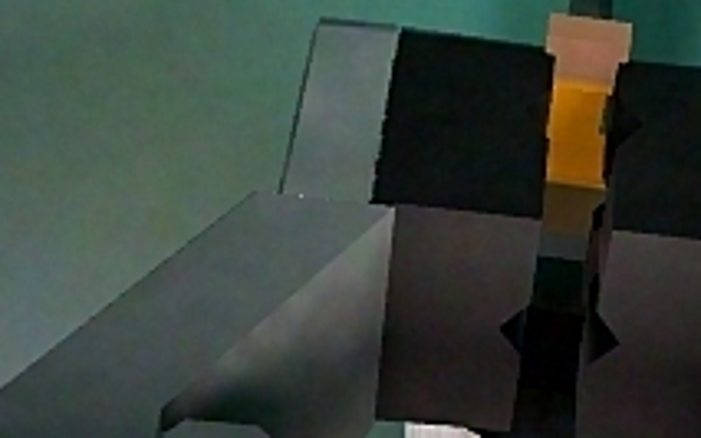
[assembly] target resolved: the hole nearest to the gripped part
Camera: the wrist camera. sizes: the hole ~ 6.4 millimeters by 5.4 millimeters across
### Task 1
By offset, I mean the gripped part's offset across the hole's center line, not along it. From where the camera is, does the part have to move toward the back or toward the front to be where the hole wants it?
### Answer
front

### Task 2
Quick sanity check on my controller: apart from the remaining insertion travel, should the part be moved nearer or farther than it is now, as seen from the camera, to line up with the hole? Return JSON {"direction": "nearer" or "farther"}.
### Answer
{"direction": "nearer"}
